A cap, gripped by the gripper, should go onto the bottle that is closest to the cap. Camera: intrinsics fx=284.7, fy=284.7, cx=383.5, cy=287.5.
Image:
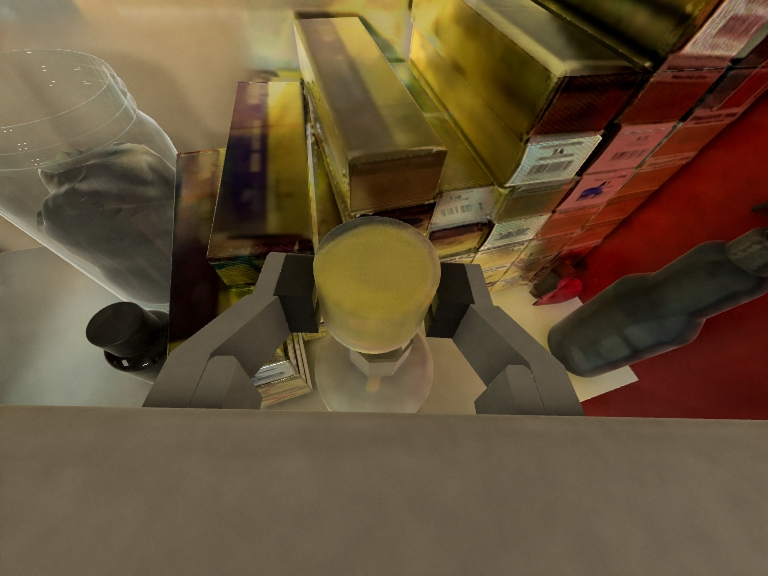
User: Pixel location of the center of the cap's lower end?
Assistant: [373, 305]
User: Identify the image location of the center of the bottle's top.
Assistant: [381, 331]
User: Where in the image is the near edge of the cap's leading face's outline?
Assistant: [365, 354]
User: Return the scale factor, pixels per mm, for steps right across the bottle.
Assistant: 2.4
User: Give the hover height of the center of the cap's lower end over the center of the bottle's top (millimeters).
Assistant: 27.4 mm
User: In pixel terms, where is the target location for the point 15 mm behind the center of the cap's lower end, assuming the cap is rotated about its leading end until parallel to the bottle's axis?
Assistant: [375, 281]
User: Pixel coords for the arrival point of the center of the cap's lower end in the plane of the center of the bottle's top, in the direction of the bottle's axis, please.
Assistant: [369, 336]
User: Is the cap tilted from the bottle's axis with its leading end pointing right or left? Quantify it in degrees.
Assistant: 0 degrees
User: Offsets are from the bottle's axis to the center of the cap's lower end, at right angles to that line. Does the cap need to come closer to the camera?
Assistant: No.
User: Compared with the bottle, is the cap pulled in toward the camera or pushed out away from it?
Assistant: Pulled in
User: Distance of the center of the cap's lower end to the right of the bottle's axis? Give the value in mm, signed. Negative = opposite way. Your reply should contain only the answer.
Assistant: -4.3
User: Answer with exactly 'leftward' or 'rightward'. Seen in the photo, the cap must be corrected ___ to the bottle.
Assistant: rightward
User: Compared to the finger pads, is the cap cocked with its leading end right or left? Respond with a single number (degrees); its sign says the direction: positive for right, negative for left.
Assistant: 0
